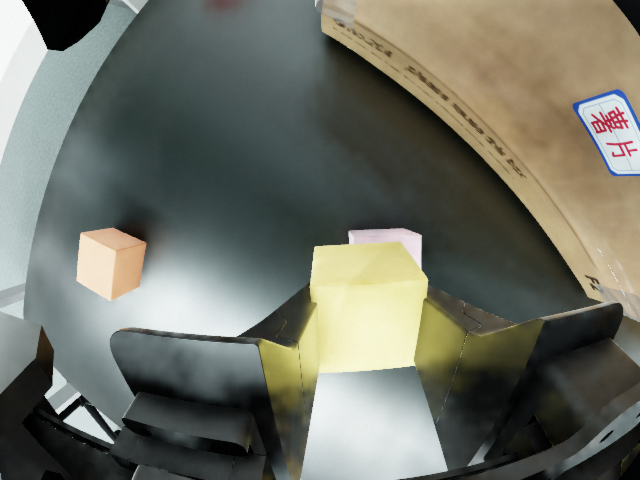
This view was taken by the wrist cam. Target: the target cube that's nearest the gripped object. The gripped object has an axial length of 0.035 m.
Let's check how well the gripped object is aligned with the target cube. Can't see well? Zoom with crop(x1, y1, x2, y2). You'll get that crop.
crop(250, 150, 470, 370)
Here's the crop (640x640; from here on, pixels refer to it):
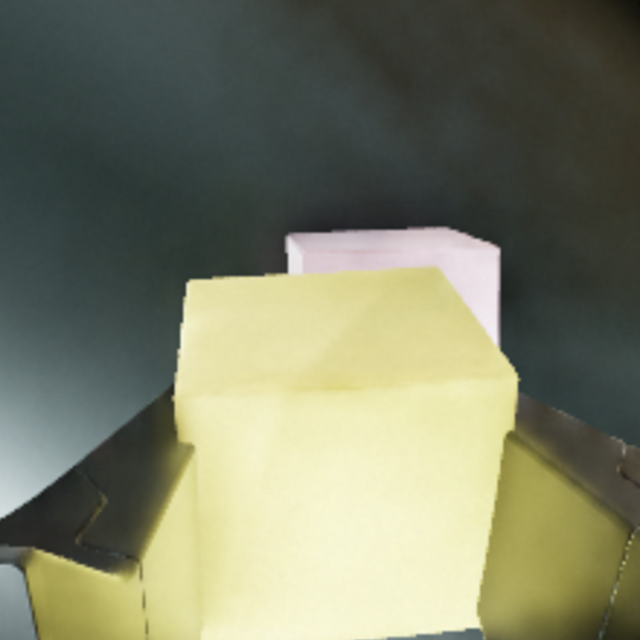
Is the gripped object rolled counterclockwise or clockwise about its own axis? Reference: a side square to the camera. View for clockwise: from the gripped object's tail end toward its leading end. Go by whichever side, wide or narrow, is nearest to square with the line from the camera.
Clockwise
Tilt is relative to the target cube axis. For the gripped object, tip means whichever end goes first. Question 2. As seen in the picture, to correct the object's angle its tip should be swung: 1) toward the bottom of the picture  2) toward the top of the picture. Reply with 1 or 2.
1
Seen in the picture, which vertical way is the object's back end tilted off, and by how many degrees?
Down, 10.9°
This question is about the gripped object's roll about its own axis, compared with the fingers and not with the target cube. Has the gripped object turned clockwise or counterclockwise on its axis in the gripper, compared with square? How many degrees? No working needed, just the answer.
Counterclockwise, 2.1°
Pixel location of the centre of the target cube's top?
(404, 349)
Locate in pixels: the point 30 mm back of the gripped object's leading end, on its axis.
(342, 502)
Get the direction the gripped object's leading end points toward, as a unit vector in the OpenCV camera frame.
[0.03, -0.31, 0.95]
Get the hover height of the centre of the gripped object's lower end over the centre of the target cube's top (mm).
22.2 mm
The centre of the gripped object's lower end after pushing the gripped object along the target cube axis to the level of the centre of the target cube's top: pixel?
(303, 348)
